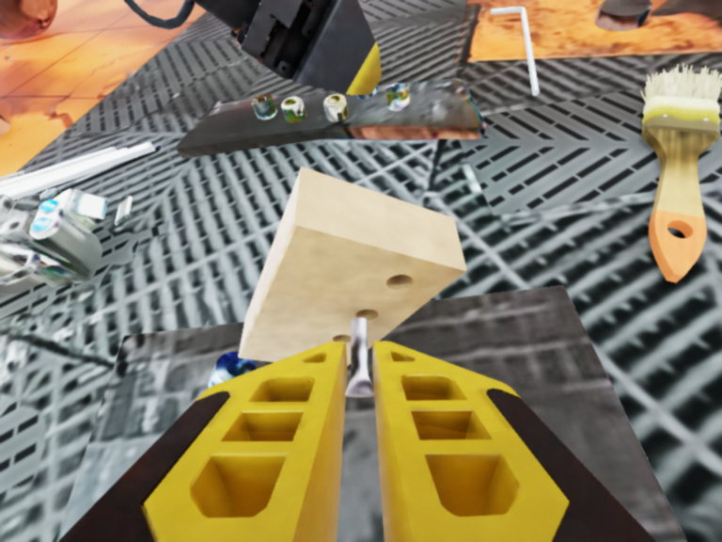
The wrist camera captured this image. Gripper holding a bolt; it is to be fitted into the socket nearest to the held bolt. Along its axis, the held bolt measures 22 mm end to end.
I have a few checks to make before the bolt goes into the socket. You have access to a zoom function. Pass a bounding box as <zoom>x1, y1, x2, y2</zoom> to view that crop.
<zoom>290, 270, 460, 440</zoom>
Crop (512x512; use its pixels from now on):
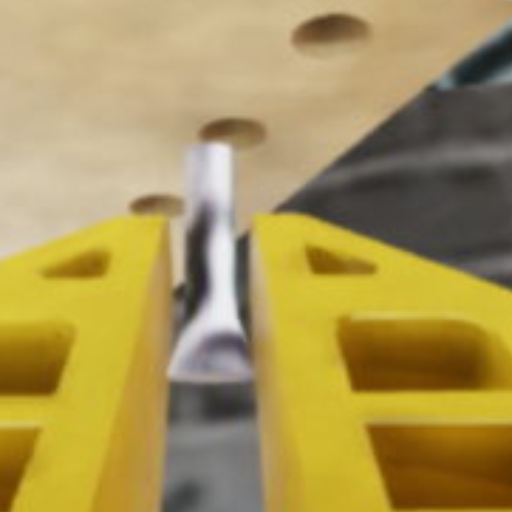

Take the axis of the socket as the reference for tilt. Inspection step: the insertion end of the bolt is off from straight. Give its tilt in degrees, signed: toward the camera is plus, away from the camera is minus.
8°

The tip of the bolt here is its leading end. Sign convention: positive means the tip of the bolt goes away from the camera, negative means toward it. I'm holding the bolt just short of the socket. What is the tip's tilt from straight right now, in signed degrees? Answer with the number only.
-8

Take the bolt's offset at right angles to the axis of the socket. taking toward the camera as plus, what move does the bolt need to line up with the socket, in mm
-5.2 mm

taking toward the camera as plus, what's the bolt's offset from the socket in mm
+5.2 mm

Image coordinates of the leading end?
(208, 150)

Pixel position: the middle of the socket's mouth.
(233, 134)

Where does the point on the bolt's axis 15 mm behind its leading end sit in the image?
(210, 300)

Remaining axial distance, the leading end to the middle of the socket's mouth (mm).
4.4 mm

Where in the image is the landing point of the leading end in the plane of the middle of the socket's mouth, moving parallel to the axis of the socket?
(207, 113)
